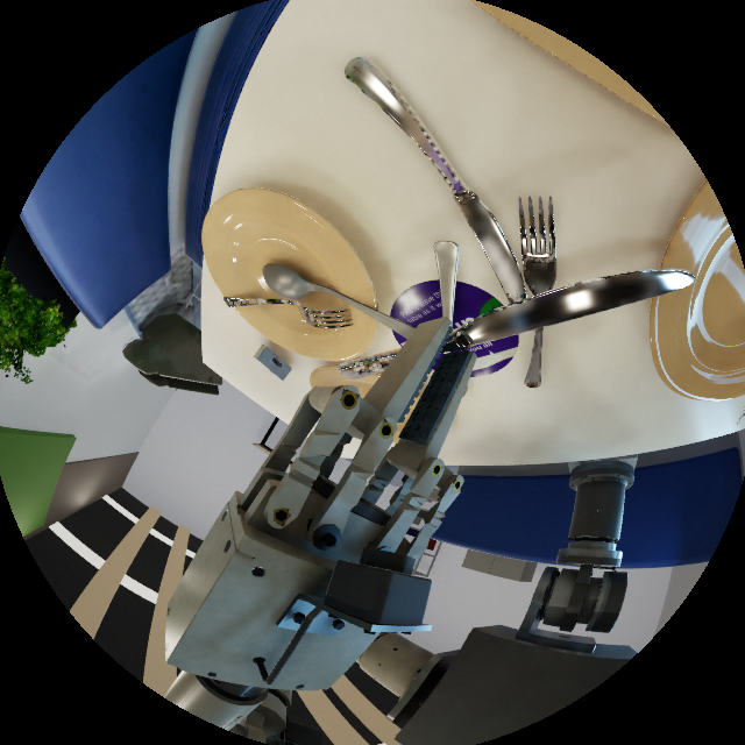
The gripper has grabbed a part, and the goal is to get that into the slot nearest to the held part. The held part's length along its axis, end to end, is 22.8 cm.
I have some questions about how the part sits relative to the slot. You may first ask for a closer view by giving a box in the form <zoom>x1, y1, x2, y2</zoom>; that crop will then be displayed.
<zoom>240, 290, 400, 450</zoom>
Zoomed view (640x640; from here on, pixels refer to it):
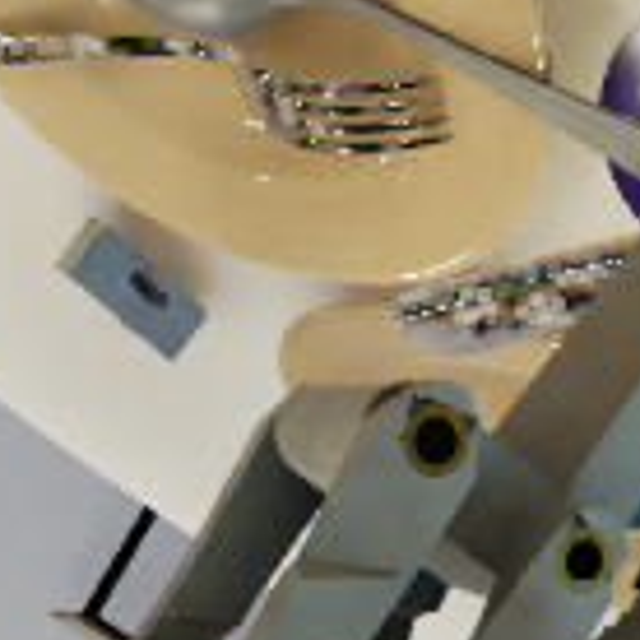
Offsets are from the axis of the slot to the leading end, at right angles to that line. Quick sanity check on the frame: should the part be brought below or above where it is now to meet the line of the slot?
Below
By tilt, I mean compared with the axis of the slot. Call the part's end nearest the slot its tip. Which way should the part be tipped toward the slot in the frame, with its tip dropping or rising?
rising
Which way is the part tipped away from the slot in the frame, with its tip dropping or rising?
dropping
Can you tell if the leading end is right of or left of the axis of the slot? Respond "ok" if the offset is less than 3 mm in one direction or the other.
ok
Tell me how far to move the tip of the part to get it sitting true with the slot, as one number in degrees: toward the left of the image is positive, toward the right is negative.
-6°
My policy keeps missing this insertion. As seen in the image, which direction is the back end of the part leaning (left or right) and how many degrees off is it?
Right, 6 degrees
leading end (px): (413, 333)
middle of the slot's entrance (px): (149, 291)
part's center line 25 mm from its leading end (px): (484, 311)
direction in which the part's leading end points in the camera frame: [-0.61, 0.16, 0.77]
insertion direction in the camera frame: [-0.56, -0.12, 0.82]
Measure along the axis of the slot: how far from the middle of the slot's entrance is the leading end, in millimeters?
Can't tell exactly when looking along the axis: about 208 to 252 mm. A look from the side would settle it.
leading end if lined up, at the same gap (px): (416, 389)
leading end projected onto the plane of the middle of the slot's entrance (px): (147, 262)
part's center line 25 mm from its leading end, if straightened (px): (476, 350)
